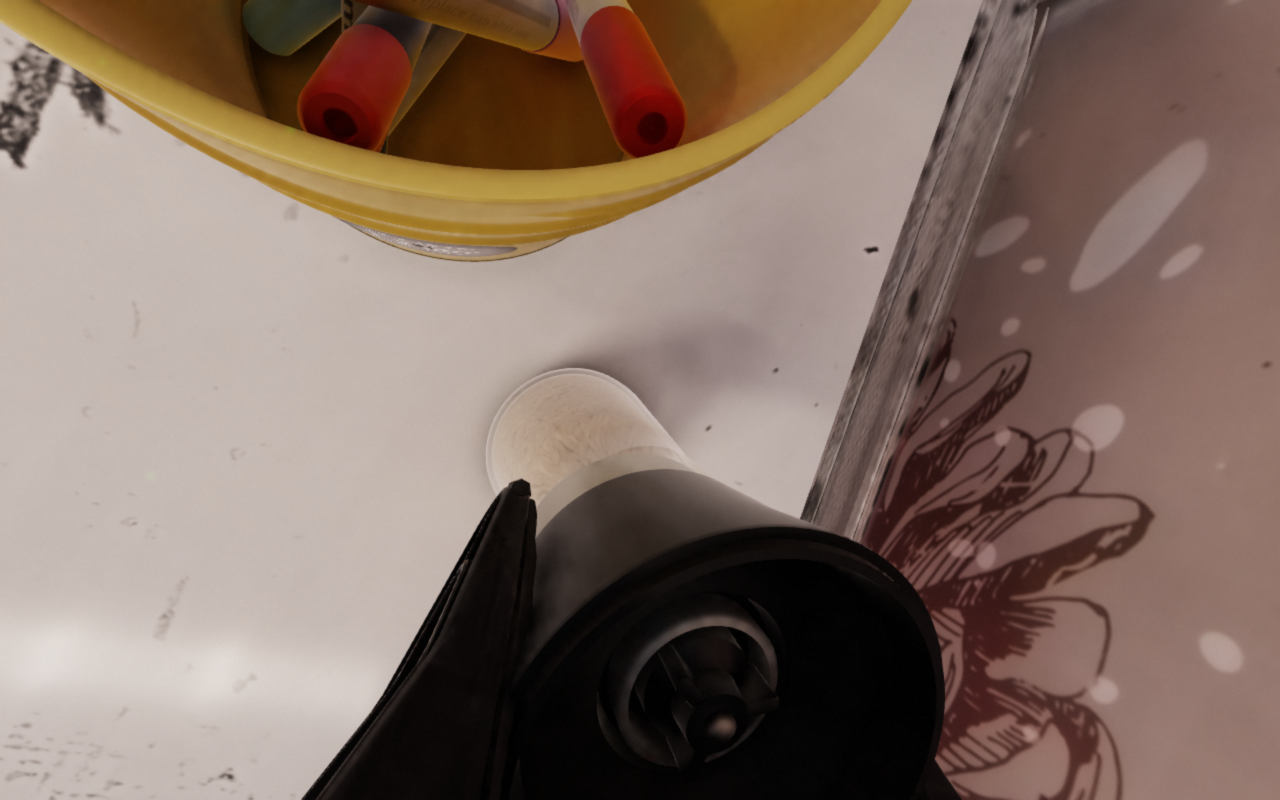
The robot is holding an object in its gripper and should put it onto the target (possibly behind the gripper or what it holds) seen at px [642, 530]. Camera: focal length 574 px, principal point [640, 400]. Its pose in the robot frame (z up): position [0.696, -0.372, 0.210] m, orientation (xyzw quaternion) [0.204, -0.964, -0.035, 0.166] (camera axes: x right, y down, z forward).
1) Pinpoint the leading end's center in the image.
[627, 558]

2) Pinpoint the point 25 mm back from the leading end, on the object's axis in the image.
[664, 626]

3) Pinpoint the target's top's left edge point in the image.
[556, 540]

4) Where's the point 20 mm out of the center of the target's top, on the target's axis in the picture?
[673, 565]

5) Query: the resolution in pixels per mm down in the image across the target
4.1

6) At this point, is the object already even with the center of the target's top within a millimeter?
no

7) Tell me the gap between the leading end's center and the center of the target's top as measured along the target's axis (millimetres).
9.9

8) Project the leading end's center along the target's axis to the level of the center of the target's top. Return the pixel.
[615, 541]

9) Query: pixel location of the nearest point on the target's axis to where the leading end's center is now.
[656, 546]

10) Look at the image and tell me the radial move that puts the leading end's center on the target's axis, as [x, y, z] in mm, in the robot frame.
[-5.2, -4.4, 0.0]

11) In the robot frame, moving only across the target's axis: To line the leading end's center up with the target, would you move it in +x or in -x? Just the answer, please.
-x

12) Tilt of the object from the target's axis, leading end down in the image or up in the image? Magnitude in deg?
4.4° up

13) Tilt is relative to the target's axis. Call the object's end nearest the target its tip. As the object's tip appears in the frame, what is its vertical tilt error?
Tip tilted up

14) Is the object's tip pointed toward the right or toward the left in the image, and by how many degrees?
Toward the right, 1.8°

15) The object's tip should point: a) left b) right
a

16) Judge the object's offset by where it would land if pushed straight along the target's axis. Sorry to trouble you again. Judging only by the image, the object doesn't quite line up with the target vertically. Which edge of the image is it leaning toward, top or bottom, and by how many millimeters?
Bottom, 1.8 mm

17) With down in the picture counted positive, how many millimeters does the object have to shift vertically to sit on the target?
-1.8 mm

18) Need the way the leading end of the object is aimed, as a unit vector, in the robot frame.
[0.00, -0.08, -1.00]

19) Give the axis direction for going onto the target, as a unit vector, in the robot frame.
[0.00, 0.00, -1.00]

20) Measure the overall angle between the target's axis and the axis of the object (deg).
4.8
